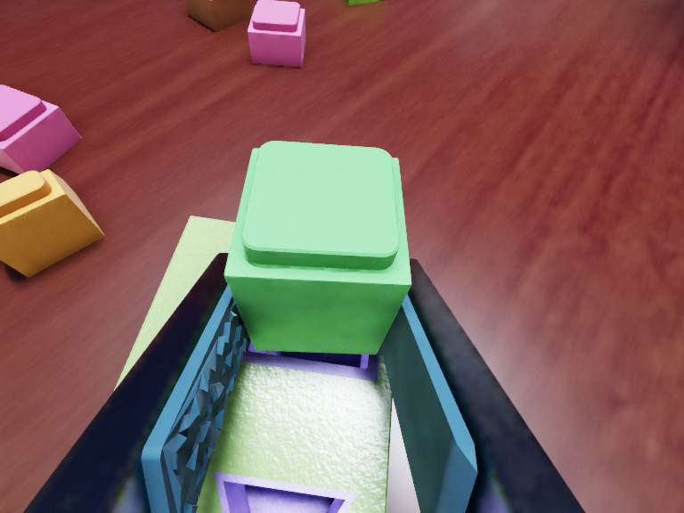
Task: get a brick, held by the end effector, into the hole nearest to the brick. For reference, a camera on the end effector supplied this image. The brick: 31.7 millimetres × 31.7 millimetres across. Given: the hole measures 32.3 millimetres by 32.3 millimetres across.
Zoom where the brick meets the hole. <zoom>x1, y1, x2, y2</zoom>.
<zoom>150, 40, 490, 380</zoom>
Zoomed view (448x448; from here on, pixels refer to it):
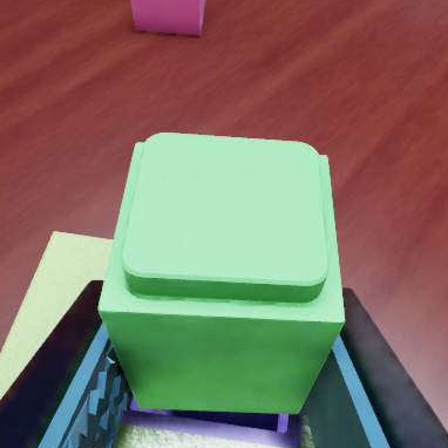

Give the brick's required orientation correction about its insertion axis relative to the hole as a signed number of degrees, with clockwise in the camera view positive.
6°

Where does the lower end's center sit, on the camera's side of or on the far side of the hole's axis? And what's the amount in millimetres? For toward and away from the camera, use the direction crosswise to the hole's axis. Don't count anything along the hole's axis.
Far side, 0.6 mm

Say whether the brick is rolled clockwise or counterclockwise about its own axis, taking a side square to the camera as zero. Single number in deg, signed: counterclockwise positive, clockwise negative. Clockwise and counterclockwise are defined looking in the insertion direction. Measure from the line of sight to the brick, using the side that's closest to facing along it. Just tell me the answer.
-1

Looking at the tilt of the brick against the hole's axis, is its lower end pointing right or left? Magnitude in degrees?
Left, 1°

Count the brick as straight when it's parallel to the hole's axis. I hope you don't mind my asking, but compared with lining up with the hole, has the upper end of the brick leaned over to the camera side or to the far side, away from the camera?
Far side

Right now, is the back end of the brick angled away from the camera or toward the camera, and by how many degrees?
Away from the camera, 3 degrees
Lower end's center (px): [223, 338]
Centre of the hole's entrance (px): [221, 347]
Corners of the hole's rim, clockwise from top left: [165, 275], [299, 295], [286, 433], [129, 409]
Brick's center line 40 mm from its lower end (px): [228, 214]
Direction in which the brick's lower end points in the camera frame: [-0.07, 0.54, 0.84]
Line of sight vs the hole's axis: 22°
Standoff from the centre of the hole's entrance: 3.6 mm
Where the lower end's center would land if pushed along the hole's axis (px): [223, 345]
